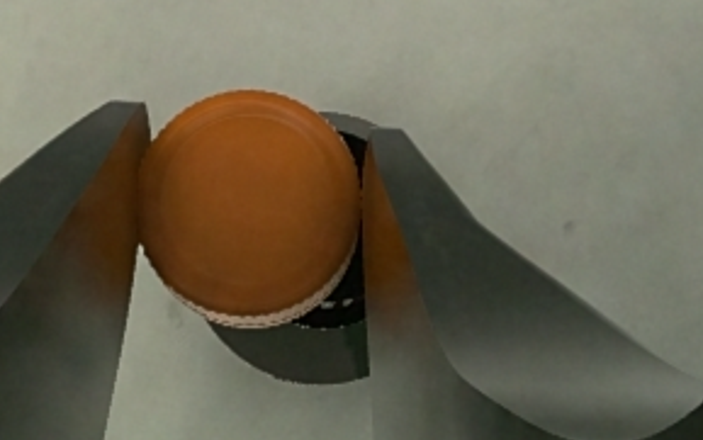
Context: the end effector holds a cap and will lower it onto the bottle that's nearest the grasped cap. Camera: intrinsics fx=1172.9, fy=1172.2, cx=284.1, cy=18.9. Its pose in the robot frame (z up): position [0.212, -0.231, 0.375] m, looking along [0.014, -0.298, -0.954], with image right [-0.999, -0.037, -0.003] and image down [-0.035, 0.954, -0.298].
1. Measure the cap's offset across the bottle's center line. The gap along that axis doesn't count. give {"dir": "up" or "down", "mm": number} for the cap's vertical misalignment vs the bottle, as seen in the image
{"dir": "down", "mm": 1}
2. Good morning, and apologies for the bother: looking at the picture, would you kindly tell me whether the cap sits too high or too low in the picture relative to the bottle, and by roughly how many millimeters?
Too low, by 1 mm
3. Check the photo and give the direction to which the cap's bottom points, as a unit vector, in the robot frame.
[0.00, 0.00, -1.00]
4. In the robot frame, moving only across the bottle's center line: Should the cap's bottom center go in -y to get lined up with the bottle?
yes
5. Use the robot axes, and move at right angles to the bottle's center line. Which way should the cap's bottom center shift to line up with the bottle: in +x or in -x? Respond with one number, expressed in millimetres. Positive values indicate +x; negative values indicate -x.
-10
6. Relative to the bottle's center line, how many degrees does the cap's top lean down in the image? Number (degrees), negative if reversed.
0
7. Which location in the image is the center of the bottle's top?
(326, 214)
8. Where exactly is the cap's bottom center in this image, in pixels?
(251, 217)
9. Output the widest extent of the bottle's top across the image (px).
175 px
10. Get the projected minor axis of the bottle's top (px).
171 px
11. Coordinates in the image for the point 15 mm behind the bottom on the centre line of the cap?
(247, 200)
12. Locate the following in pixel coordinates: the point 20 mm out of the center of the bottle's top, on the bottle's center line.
(332, 191)
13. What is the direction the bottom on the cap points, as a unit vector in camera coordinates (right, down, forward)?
[0.01, 0.30, 0.95]
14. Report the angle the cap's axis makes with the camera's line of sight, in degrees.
8°
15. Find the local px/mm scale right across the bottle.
7.2
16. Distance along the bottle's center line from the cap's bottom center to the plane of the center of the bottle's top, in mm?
Unclear from nearly end-on: probably 0 to 17 mm. A look from the side would settle it.
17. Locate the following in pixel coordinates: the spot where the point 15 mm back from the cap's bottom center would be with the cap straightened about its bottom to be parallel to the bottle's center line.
(247, 200)
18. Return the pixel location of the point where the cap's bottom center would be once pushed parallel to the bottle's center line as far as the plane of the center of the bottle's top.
(252, 219)
